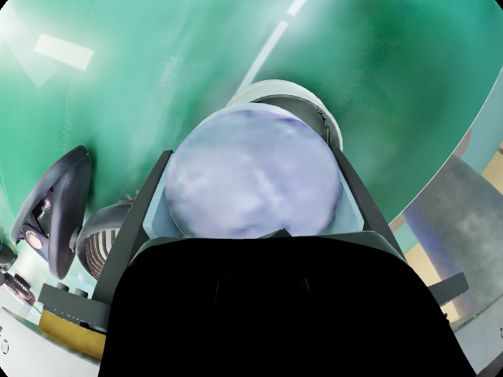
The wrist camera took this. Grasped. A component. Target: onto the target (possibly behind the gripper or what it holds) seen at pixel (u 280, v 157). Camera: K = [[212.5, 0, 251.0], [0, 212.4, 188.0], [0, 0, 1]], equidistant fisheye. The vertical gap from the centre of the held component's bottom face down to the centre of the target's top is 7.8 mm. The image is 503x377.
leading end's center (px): (252, 177)
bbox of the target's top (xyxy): [214, 90, 342, 208]
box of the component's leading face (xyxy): [179, 103, 324, 233]
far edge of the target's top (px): (284, 208)
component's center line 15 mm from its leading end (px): (253, 196)
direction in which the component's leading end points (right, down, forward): [-0.02, -0.49, 0.87]
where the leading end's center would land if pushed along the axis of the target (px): (252, 168)
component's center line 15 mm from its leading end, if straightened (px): (252, 199)
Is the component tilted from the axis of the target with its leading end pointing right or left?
left
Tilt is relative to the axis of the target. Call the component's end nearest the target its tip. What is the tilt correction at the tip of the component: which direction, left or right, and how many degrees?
Right, 2°
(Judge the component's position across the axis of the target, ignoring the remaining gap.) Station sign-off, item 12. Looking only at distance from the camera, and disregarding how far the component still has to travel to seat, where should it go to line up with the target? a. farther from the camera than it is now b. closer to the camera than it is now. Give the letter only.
b
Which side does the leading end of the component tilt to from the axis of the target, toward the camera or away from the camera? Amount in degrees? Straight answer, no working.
4° away
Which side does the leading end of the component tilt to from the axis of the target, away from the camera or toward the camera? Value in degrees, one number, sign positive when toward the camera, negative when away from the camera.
-4
